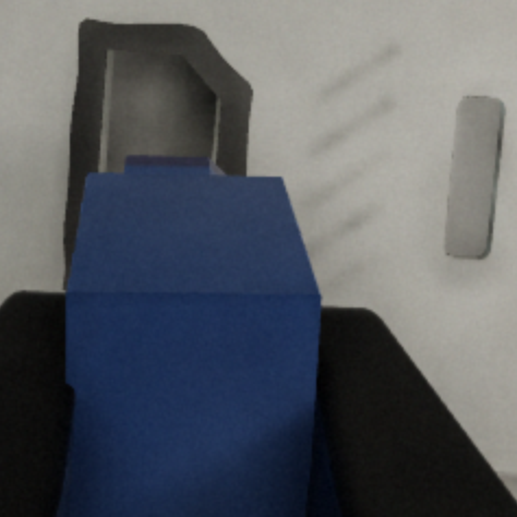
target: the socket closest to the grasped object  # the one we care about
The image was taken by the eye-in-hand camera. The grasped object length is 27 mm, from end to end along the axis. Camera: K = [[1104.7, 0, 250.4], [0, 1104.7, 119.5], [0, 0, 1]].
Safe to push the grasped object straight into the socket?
Not yet. Swing the grasped object's back end 11° up in the image, pivoting on its leading end. Shift the grasped object 1.8 mm left and 5.6 mm up in the image. Then slide it straight in.
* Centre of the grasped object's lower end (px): [178, 266]
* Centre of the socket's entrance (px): [157, 162]
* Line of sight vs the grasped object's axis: 24°
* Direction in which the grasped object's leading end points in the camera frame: [-0.08, -0.28, 0.96]
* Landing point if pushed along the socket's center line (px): [178, 228]
